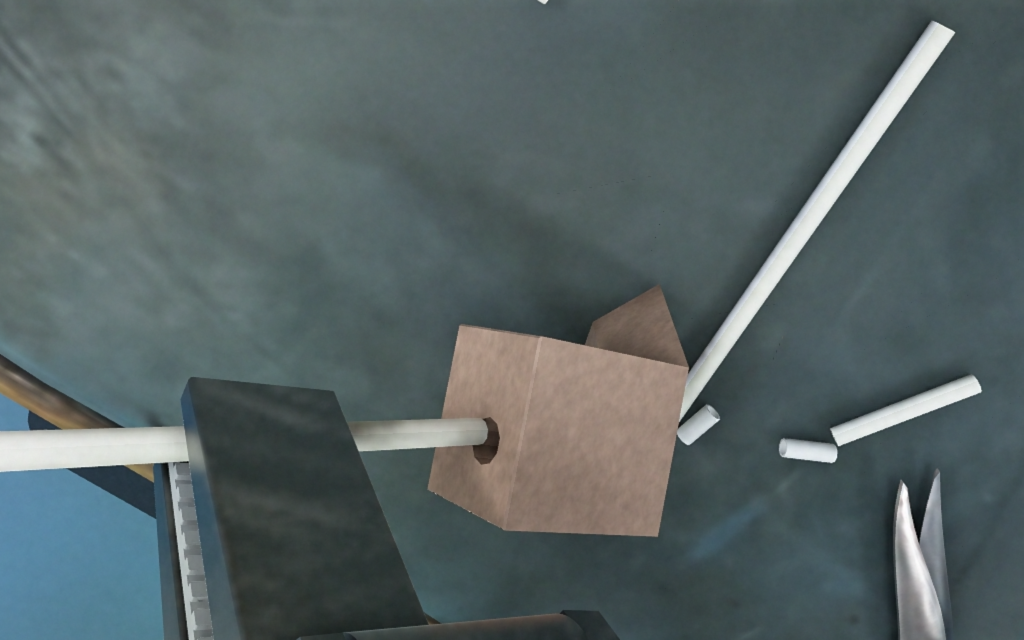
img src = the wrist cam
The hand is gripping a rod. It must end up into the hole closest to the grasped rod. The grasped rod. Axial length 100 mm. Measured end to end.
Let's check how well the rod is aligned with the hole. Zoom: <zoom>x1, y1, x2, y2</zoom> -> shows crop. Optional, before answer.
<zoom>330, 360, 530, 560</zoom>
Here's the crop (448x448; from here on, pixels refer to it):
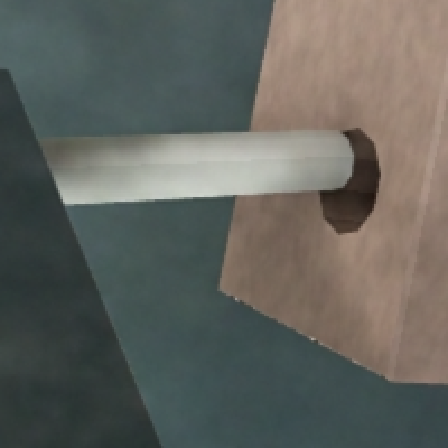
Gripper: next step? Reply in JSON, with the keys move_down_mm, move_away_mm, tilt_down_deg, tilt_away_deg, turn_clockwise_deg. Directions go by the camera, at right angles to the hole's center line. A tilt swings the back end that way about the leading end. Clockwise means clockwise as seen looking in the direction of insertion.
{"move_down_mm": 1.7, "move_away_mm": -1.7, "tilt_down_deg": -7, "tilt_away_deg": 7, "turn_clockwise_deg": 0}
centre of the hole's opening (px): (348, 181)
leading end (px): (334, 159)
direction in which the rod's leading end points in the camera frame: [0.74, 0.06, 0.67]
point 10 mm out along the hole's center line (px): (251, 169)
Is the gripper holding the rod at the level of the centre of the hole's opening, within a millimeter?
yes
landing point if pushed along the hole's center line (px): (340, 160)
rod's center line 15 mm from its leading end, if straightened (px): (185, 141)
